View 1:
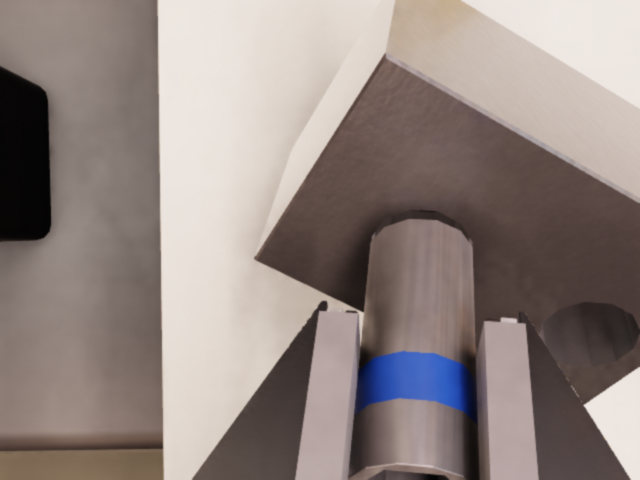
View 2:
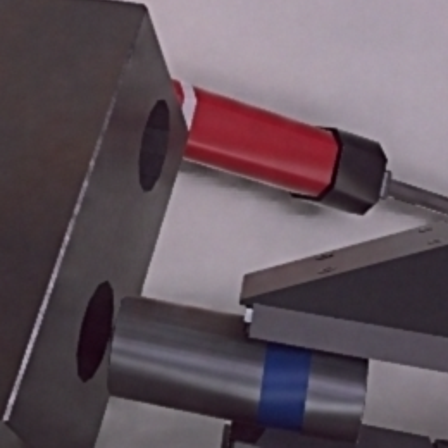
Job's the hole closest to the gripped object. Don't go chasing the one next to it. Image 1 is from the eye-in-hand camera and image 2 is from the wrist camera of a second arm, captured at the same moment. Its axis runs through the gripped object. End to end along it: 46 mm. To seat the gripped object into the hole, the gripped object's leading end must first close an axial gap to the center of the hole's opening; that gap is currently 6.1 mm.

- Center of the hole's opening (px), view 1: [420, 249]
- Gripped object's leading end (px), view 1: [420, 251]
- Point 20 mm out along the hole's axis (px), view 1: [416, 321]
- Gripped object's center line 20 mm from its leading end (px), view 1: [417, 341]
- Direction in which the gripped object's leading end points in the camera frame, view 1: [0.12, -0.76, 0.64]
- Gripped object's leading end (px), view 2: [117, 344]
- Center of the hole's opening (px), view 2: [95, 331]
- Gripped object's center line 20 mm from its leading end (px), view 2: [220, 364]
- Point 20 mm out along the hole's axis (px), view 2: [192, 356]
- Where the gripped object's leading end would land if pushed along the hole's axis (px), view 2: [87, 336]
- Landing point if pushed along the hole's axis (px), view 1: [421, 231]
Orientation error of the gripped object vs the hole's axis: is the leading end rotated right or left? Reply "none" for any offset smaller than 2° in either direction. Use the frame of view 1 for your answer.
none
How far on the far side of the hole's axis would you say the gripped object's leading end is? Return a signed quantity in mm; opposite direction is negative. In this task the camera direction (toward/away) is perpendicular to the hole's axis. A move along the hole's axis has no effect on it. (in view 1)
-5
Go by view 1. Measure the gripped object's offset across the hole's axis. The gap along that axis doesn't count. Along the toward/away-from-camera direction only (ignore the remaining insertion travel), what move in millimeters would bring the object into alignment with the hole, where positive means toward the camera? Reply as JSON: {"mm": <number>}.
{"mm": -5}
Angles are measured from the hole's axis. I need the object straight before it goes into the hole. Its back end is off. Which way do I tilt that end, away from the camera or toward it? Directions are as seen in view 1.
Toward the camera.
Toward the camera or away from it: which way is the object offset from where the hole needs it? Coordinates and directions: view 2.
Toward
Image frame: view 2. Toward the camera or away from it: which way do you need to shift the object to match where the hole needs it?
Away
